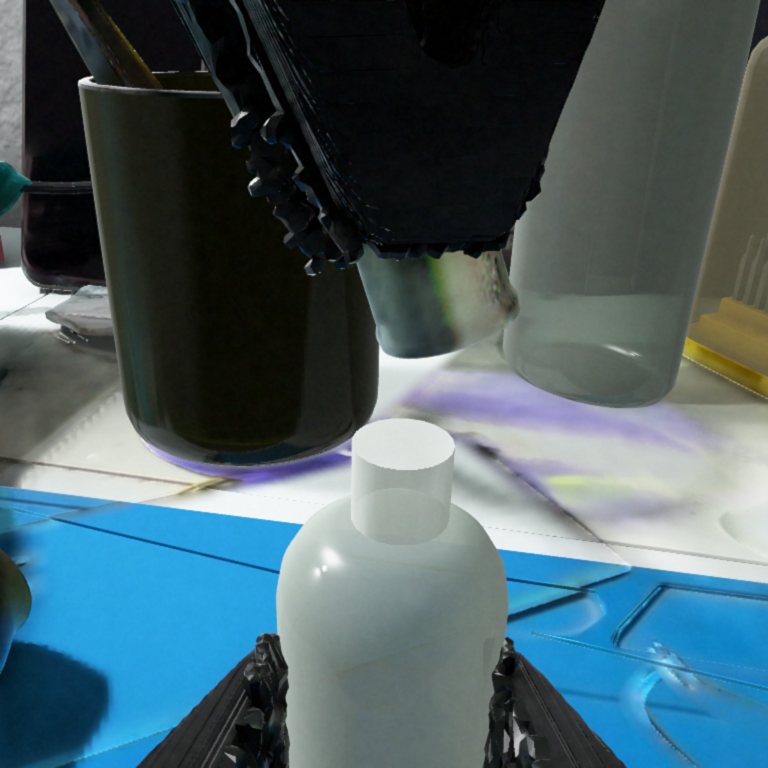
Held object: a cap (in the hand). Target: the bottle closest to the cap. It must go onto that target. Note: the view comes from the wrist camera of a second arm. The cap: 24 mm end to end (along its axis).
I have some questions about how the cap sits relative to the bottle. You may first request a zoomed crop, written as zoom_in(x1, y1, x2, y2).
zoom_in(290, 180, 660, 550)
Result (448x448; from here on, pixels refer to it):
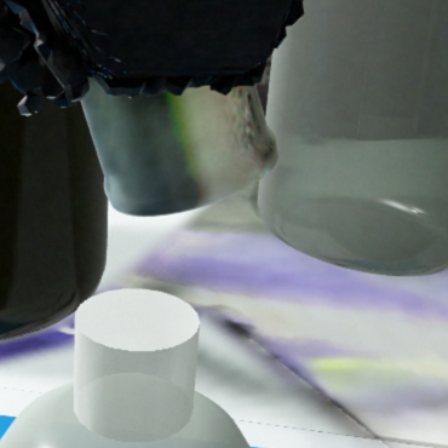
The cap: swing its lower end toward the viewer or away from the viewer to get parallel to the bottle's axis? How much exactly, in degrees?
0.0°
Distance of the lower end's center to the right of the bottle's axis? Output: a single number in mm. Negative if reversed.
4
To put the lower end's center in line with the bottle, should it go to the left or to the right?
Left
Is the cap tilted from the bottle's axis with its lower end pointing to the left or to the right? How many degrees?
Right, 19.2°
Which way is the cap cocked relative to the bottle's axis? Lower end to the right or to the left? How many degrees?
Right, 19.2°
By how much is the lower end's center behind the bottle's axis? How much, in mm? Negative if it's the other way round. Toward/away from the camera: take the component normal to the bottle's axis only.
3
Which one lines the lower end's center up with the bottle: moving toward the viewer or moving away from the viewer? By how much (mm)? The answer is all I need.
Toward, 3 mm
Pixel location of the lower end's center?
(192, 176)
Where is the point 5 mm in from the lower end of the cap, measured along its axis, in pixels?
(176, 121)
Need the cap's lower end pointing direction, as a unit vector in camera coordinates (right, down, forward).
[0.30, 0.87, 0.38]
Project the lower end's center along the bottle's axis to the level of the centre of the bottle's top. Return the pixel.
(184, 301)
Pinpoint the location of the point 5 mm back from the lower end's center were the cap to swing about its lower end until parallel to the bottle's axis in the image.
(196, 118)
